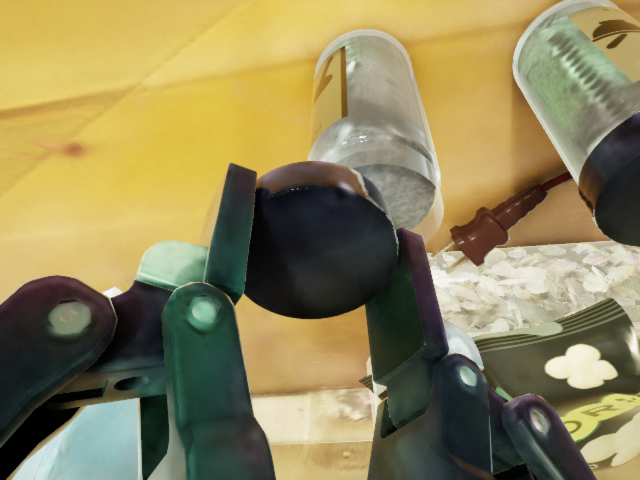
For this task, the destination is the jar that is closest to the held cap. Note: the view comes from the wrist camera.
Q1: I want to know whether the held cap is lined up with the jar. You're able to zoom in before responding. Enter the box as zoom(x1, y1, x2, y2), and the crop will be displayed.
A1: zoom(60, 70, 430, 440)
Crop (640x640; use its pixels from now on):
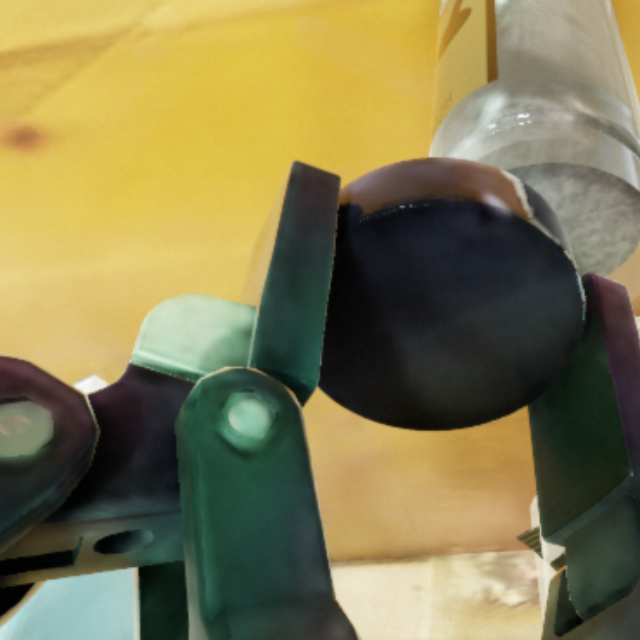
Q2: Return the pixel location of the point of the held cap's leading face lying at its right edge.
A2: (572, 270)
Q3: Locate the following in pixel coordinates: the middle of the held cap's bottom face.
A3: (435, 280)
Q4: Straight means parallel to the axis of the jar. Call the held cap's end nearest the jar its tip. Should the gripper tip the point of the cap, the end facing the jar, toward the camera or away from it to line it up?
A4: Toward the camera
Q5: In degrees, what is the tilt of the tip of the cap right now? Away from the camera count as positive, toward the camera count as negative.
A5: +9°
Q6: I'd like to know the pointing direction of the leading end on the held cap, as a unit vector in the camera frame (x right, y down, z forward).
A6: [-0.05, -0.60, 0.80]
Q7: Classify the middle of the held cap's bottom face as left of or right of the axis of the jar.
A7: left
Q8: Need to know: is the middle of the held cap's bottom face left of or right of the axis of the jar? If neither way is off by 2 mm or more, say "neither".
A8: left
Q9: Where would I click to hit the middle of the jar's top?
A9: (543, 224)
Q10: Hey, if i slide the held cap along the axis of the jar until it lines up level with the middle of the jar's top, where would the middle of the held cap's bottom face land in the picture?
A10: (439, 215)
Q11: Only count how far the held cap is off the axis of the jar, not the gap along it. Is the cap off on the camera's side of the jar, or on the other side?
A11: the camera's side
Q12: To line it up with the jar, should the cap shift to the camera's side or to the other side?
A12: the other side
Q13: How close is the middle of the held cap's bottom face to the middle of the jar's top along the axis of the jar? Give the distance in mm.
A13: 16.1 mm
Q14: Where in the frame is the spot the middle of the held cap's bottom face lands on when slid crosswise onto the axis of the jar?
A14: (549, 288)
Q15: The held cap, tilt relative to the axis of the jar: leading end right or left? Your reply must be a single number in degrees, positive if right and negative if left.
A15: -5
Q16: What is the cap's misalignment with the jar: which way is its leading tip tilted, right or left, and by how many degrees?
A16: Left, 5 degrees
